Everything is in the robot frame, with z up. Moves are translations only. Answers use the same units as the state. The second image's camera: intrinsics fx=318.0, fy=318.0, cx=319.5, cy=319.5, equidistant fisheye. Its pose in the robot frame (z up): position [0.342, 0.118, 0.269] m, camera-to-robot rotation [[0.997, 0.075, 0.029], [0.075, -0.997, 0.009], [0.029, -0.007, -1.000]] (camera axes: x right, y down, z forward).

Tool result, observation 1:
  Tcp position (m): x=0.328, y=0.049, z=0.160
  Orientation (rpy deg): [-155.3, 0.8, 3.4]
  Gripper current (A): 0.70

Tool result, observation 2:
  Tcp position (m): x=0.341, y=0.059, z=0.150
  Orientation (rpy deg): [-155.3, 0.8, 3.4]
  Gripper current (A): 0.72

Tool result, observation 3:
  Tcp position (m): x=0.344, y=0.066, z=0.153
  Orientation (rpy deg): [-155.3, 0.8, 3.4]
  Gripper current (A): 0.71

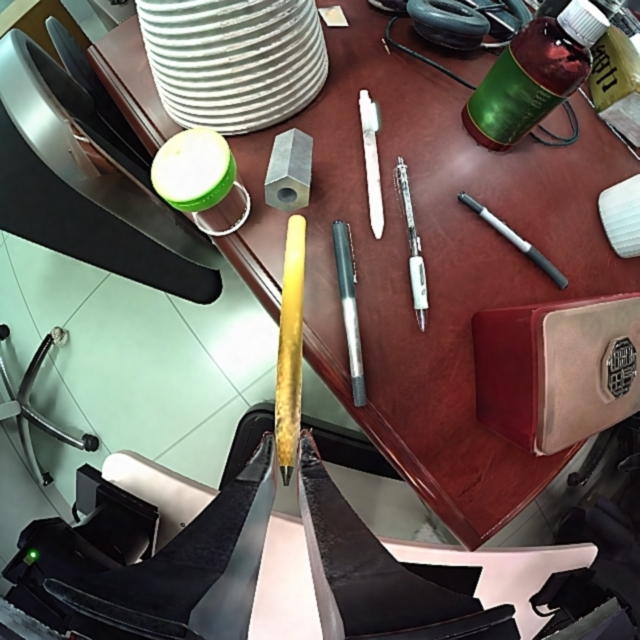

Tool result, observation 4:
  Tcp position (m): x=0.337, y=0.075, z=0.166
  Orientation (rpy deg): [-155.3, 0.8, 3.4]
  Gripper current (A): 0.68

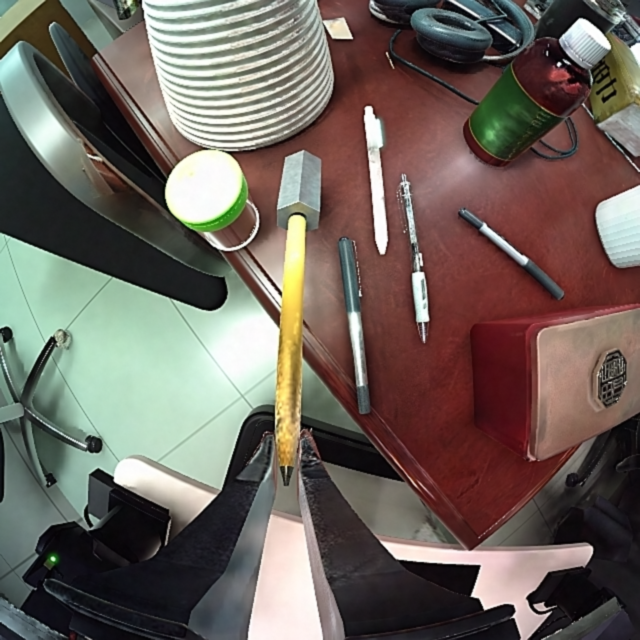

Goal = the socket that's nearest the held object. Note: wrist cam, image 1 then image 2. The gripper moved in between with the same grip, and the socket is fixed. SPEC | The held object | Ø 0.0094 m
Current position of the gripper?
x=0.337, y=0.075, z=0.166
